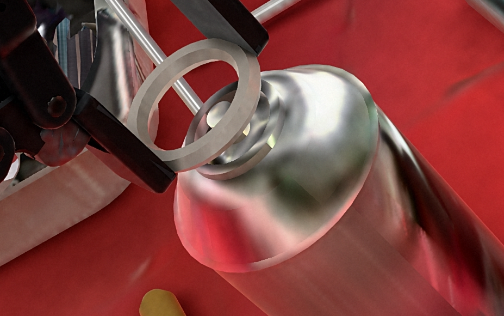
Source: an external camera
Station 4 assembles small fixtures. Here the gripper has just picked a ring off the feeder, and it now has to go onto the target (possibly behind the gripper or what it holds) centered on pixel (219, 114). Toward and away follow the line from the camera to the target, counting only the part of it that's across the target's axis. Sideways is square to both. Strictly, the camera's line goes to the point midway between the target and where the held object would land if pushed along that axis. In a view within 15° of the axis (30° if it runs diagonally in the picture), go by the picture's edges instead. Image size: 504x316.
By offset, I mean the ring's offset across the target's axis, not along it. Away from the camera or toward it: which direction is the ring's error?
Away from the camera.
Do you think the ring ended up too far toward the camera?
No
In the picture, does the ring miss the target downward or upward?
It misses downward in the picture.
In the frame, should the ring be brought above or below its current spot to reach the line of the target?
Above
